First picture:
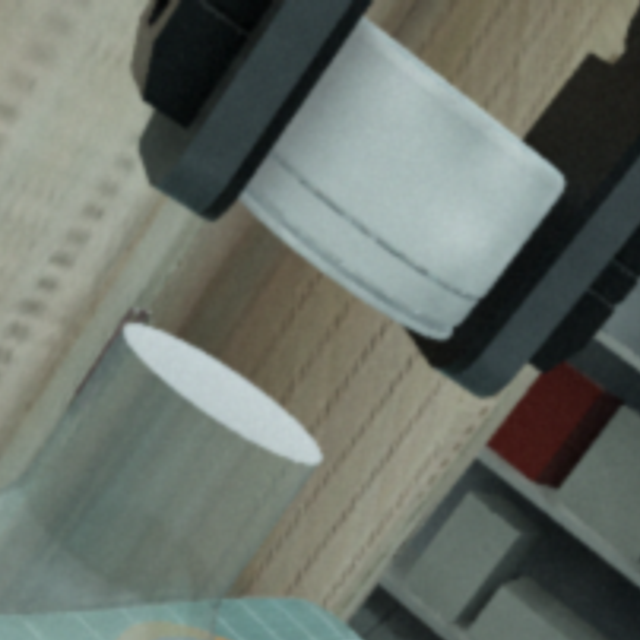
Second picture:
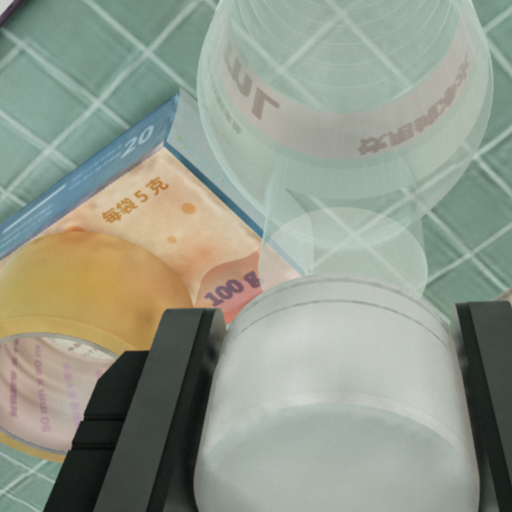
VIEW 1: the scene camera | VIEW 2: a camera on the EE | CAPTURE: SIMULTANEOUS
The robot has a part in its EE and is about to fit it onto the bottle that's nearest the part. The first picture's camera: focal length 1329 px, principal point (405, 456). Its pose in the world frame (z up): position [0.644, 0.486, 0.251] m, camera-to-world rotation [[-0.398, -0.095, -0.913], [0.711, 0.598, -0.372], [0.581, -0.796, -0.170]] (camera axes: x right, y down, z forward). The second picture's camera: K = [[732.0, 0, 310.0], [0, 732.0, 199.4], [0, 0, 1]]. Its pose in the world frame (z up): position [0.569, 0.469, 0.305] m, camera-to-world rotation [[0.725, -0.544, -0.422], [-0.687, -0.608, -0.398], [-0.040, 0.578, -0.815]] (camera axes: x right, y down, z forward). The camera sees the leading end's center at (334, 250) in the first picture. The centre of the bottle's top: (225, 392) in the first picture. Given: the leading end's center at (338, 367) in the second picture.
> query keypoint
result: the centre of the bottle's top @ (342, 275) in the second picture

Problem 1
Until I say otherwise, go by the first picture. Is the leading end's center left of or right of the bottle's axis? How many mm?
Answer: right, 0.9 mm

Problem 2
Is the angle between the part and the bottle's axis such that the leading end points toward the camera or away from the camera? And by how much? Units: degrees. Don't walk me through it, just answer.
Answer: away, 4 degrees

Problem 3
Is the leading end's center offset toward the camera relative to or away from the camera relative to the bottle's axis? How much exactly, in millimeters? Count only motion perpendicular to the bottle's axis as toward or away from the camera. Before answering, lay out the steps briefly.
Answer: The first picture: leading end at (334, 250), bottle at (225, 392)
The second picture: leading end at (338, 367), bottle at (342, 275)
Let g be the gap along the axis, d the offset away from the first picture's camera, and s the offset to the right in the first picture
s ≈ 0.9 mm
In the first picture it looks 19.1 mm out along the axis: 0.98 g + 0.21 d = 19.1
In the second picture it looks 11.9 mm out along the axis: 0.66 g + 0.72 d - 0.23 s = 11.9
Solving: g = 19.8 mm, d = -1.3 mm
So: toward, 1.3 mm

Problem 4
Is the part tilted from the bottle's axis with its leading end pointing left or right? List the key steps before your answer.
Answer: Leading end at (334, 250)
20 mm back along its center line: (448, 96)
If it were straight, that would be at (443, 93)
The difference has a component of 5.7 px right
At about 9.7 px/mm, that's 5.7 / 9.7 = 0.6 mm
Its tail end leans asin(0.6 / 20) = 2° that way, so its leading end points left
So: left

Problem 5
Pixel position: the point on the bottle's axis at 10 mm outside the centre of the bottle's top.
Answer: (276, 319)

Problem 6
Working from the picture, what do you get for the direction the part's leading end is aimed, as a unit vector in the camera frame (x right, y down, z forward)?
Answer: [-0.60, 0.76, 0.24]

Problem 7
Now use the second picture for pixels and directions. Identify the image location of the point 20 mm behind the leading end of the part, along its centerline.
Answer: (335, 499)

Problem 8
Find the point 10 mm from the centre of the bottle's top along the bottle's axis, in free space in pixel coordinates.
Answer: (342, 321)

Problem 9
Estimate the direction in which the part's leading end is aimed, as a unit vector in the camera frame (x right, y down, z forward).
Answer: [0.05, -0.51, 0.86]

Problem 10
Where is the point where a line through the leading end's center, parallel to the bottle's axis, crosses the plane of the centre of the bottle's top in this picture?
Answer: (339, 267)

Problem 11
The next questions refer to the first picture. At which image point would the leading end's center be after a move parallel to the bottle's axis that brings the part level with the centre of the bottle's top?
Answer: (230, 400)
